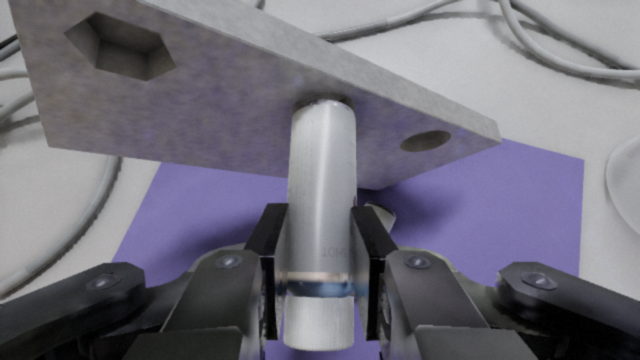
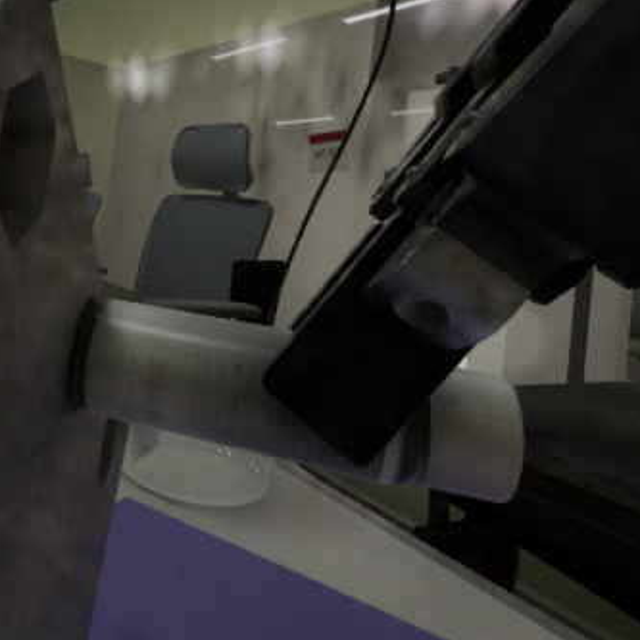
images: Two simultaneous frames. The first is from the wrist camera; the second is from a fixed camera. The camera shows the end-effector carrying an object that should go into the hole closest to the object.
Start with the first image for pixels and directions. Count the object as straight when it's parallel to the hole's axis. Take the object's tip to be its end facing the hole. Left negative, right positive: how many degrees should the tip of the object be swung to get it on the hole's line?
-6.5°
